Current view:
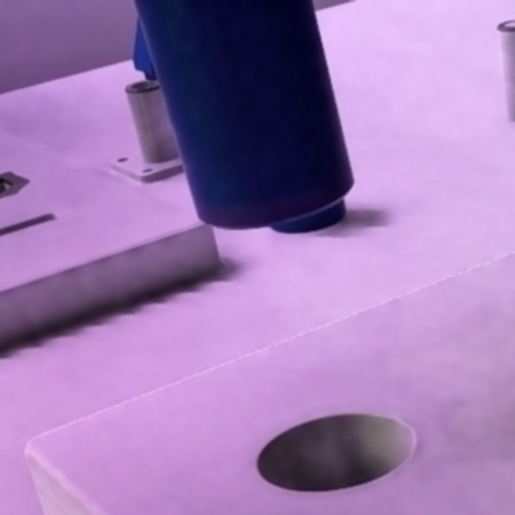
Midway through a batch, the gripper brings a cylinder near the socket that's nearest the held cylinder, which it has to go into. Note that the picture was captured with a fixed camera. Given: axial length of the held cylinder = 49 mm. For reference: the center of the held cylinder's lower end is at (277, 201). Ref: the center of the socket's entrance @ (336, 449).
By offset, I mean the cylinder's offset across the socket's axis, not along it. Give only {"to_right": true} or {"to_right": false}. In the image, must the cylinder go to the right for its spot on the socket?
{"to_right": true}

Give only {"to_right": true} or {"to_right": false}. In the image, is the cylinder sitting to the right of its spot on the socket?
{"to_right": false}

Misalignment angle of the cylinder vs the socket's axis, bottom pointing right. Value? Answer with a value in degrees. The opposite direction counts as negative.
3

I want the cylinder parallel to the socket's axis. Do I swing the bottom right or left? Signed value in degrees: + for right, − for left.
-3

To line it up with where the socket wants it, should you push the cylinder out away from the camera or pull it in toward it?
Pull in

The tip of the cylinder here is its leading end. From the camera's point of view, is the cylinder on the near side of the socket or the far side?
The far side.

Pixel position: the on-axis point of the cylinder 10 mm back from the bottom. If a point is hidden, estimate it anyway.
(250, 100)

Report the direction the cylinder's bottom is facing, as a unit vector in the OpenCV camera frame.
[0.17, 0.84, 0.52]

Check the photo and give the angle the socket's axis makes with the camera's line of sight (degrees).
63

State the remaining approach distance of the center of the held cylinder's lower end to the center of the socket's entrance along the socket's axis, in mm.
26 mm

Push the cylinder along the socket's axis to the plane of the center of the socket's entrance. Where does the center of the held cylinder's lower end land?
(324, 436)
